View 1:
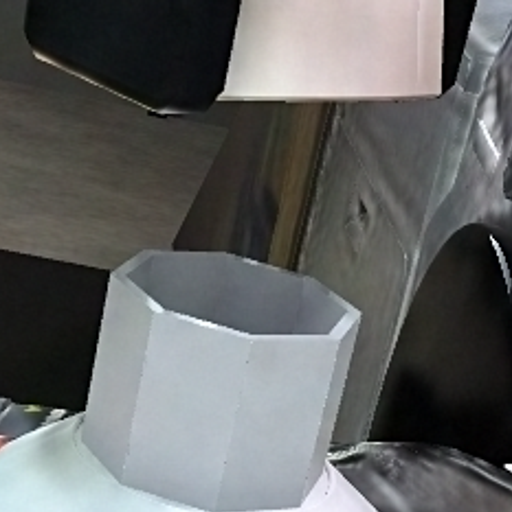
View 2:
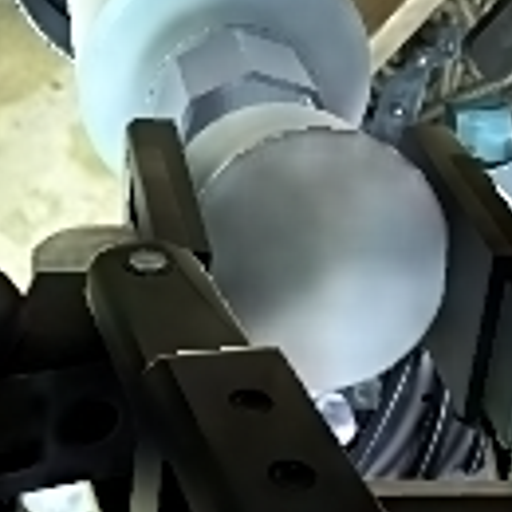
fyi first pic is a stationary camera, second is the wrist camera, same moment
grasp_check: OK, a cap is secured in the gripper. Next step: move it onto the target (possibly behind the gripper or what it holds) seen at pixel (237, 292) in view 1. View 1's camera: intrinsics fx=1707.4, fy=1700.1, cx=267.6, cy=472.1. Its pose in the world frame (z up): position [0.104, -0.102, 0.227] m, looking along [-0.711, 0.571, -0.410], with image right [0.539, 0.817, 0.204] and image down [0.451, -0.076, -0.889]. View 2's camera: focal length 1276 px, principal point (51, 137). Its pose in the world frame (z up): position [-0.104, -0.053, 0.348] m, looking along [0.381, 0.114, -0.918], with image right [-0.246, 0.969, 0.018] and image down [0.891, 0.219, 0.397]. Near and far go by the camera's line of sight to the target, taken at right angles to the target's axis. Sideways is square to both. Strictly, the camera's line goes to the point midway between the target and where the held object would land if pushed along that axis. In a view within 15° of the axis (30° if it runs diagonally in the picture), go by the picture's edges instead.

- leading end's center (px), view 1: (278, 95)
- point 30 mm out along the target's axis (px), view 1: (297, 9)
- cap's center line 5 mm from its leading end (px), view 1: (278, 43)
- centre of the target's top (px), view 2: (253, 153)
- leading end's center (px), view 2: (275, 218)
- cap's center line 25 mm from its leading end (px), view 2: (316, 261)
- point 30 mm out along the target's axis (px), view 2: (290, 246)
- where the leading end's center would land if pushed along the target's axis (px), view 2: (250, 154)
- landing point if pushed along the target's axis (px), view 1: (236, 294)
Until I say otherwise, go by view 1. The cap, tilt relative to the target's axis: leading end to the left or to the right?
right
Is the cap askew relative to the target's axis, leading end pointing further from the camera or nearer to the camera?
nearer
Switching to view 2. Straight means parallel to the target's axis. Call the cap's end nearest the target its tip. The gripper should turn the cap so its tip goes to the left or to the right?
So the tip goes to the right.
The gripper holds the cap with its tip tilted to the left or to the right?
The tip is tilted to the left.
